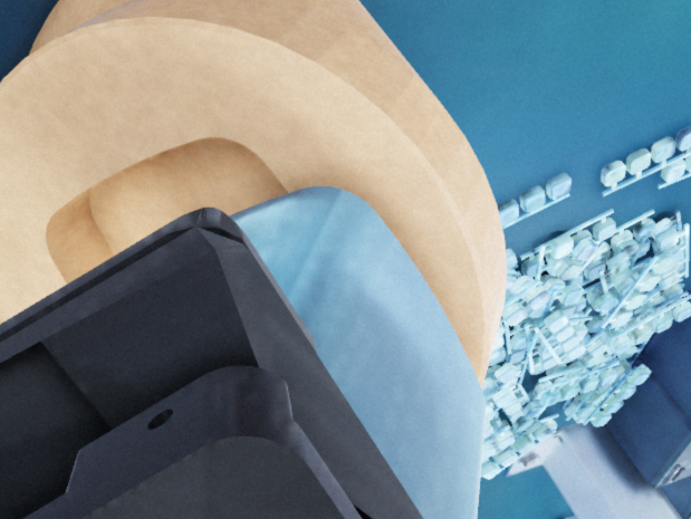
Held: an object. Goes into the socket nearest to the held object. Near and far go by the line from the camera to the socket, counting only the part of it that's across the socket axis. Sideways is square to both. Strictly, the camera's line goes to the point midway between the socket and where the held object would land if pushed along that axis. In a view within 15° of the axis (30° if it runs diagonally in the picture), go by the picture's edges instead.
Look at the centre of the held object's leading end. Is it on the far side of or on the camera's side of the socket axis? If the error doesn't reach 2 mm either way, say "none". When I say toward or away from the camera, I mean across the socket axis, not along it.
Camera's side
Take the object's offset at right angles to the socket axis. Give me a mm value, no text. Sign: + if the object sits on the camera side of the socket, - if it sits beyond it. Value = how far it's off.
16
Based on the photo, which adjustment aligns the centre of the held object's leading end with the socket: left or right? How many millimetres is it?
26 mm left
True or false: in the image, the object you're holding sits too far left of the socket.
False
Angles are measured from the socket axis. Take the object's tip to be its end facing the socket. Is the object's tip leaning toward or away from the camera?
It's leaning away from the camera.
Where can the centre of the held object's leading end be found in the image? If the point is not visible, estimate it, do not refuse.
(295, 356)
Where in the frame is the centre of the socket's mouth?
(205, 297)
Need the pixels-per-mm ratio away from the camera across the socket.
2.9
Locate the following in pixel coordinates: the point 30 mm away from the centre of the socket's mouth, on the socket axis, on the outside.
(149, 369)
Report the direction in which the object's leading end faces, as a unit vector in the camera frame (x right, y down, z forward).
[0.20, -0.42, 0.89]
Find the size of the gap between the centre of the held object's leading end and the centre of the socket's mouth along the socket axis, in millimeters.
17
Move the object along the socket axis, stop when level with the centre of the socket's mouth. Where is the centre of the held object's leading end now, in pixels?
(319, 314)
